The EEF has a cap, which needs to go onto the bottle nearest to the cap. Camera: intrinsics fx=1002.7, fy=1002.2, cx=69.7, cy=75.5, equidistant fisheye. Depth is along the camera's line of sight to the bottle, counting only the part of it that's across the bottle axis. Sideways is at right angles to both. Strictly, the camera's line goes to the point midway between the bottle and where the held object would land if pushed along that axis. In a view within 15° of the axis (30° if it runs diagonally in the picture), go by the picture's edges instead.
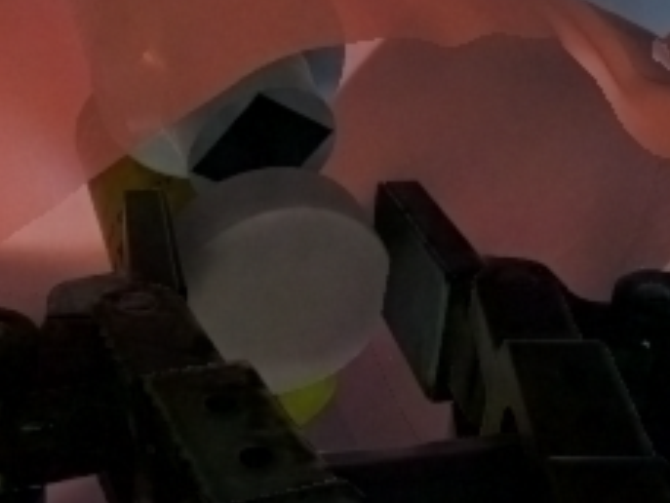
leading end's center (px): (264, 265)
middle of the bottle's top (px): (263, 151)
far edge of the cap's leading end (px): (300, 340)
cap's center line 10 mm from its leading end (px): (278, 299)
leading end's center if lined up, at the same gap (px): (313, 251)
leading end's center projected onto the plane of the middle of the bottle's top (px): (219, 163)
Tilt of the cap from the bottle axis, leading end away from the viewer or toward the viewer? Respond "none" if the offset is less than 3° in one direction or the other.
away
